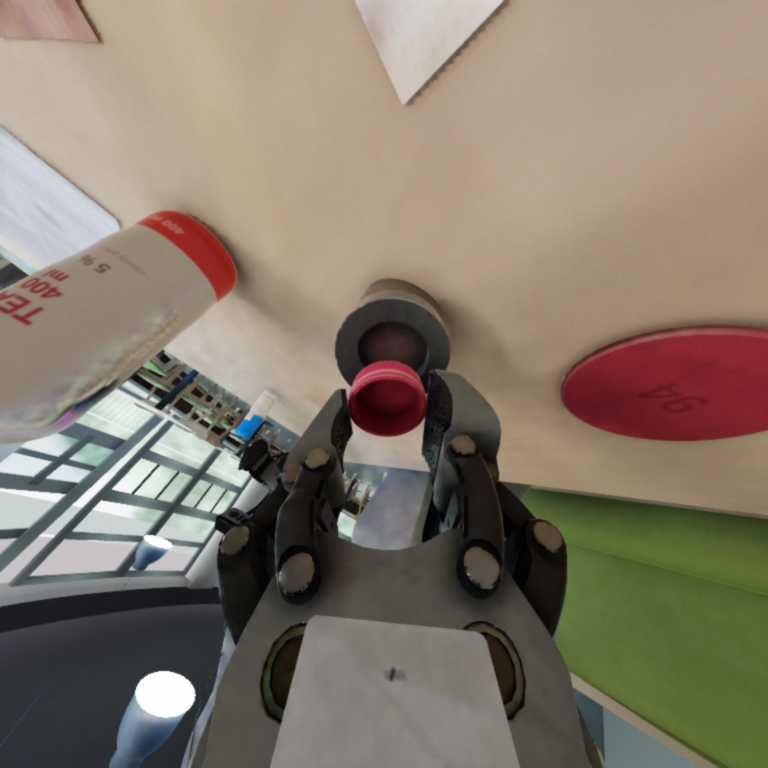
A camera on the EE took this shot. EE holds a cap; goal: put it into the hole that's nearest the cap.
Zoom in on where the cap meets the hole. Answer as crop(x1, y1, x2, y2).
crop(280, 280, 450, 450)
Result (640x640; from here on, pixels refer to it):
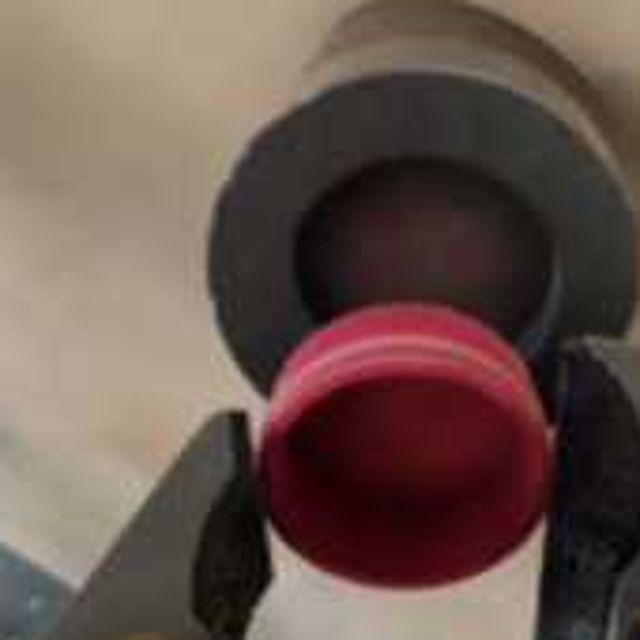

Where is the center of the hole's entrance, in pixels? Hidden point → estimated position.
(420, 291)

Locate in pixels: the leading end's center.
(403, 411)

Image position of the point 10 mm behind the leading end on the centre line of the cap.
(404, 452)

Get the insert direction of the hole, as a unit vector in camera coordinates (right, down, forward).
[0.06, -0.52, 0.85]

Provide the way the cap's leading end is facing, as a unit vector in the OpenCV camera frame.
[0.00, -0.56, 0.83]

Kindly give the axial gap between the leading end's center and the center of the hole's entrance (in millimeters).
8 mm

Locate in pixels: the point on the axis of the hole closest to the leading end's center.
(417, 316)

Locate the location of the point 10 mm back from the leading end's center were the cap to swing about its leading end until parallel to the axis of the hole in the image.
(400, 449)

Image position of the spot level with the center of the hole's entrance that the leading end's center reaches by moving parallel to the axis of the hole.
(406, 382)

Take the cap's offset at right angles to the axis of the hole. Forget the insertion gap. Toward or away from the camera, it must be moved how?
Toward the camera

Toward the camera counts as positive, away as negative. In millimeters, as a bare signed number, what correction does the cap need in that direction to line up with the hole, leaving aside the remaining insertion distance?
16

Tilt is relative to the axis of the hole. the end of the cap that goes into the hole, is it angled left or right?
left
